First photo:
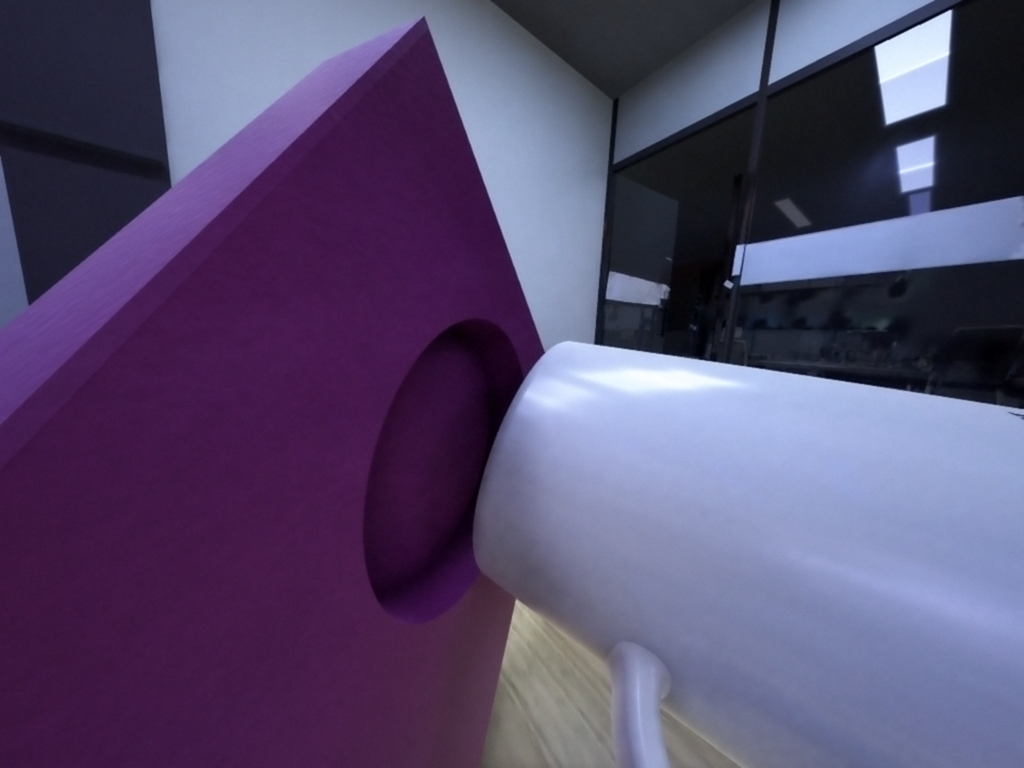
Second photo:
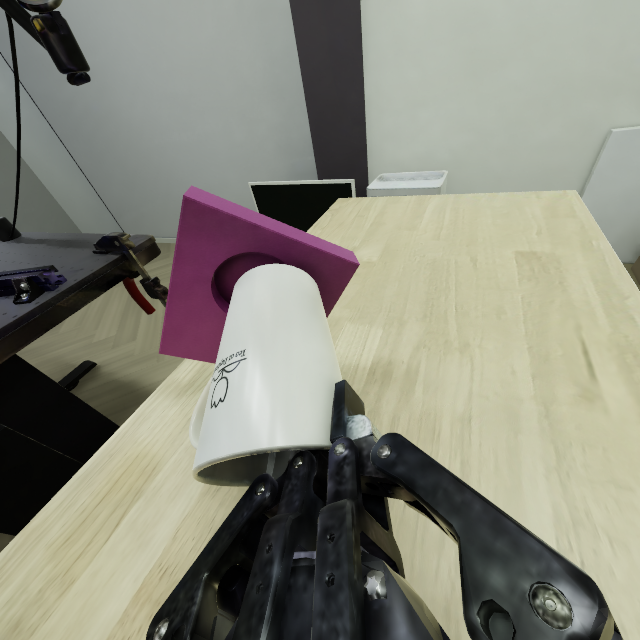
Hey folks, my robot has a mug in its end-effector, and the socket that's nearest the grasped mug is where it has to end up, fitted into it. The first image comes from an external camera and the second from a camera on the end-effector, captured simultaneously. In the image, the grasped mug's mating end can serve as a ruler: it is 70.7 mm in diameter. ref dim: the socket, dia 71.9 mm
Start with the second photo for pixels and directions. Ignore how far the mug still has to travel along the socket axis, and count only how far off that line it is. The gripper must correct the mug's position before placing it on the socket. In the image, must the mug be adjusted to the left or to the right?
To the left
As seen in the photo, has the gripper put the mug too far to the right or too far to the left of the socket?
It has put it too far to the right.
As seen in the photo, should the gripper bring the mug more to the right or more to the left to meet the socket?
It should bring it more to the left.
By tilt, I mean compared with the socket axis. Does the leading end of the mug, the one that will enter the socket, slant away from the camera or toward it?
toward
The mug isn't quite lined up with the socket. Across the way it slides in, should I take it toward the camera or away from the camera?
away
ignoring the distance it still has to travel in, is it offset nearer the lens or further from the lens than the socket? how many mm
nearer the lens, 3.9 mm
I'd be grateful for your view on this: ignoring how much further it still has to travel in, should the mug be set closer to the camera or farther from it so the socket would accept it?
farther
